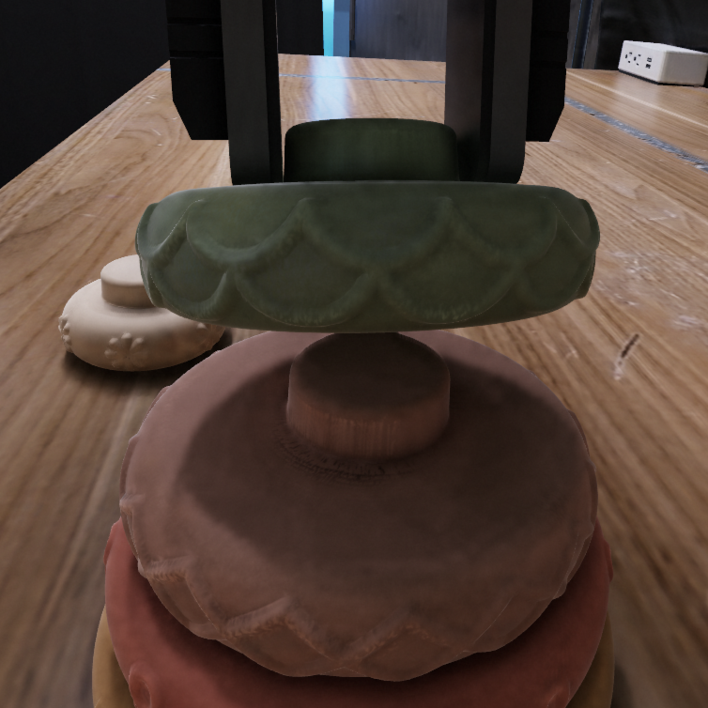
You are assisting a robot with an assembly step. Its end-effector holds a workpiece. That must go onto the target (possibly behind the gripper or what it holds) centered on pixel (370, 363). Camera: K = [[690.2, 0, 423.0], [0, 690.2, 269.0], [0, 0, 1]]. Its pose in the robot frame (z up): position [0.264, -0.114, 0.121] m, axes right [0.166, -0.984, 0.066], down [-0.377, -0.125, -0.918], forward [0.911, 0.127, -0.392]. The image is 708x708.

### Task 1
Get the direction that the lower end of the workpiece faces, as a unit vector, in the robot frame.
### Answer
[-0.30, -0.12, -0.95]
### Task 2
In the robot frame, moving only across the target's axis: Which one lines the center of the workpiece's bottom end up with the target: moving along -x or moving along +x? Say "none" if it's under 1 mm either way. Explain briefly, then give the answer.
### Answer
Move right ≈ -0.1 mm, along [0.21, -0.98, 0.00]
Move farther from the camera ≈ 0.0 mm, along [0.98, 0.21, 0.00]
x: -0.1 × 0.21 + 0.0 × 0.98 = 0.0 mm
Answer: none
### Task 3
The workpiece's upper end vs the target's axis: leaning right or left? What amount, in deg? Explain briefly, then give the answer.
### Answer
Lower end at (374, 301)
20 mm back along its center line: (372, 170)
If it were straight, that would be at (379, 175)
The difference has a component of 8.0 px left
At about 6.82 px/mm, that's 8.0 / 6.82 = 1.2 mm
Its upper end leans asin(1.2 / 20) = 3° that way, so its lower end points right
Answer: 3 degrees left
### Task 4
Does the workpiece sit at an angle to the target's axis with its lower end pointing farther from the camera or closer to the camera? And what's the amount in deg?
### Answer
18 degrees closer
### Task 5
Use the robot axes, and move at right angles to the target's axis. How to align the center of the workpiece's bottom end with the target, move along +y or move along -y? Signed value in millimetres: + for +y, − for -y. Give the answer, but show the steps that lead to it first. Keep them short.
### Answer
Move right ≈ -0.1 mm, along [0.21, -0.98, 0.00]
Move farther from the camera ≈ 0.0 mm, along [0.98, 0.21, 0.00]
y: -0.1 × -0.98 + 0.0 × 0.21 = 0.1 mm
Answer: 0.1
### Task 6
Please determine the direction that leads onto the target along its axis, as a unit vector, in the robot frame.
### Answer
[0.00, 0.00, -1.00]
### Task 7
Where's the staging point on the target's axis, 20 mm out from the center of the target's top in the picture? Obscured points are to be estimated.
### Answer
(375, 247)
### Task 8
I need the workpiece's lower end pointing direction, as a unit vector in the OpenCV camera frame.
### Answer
[0.01, 1.00, 0.09]
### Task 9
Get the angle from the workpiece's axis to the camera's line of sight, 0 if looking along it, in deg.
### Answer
82
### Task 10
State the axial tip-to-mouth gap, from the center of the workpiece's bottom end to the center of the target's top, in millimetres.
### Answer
11.0
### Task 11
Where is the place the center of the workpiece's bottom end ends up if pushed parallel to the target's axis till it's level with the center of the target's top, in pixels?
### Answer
(371, 363)
